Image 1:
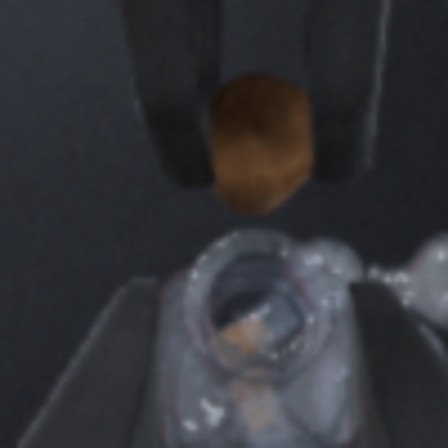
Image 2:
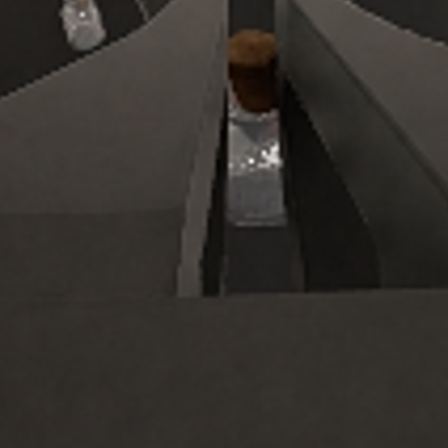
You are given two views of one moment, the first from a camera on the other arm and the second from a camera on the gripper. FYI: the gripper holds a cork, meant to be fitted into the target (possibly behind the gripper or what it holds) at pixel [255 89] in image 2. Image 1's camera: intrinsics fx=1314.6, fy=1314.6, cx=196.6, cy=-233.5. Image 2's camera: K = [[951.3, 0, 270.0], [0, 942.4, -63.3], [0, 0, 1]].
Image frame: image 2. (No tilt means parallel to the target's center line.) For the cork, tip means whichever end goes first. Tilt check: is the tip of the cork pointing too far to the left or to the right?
right

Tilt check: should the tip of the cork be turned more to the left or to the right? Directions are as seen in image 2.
left

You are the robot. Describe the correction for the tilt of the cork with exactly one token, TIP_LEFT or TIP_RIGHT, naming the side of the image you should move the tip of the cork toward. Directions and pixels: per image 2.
TIP_LEFT

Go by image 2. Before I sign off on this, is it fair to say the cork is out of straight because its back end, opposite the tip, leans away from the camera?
Yes

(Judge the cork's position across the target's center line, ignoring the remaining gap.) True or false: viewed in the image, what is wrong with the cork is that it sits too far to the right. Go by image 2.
True

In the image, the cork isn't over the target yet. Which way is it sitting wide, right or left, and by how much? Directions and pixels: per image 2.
Right, 0.7 mm

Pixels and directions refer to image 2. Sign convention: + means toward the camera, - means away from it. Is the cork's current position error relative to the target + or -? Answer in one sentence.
The error is +.

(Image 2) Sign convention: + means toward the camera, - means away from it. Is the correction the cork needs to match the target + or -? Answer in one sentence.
The correction is -.
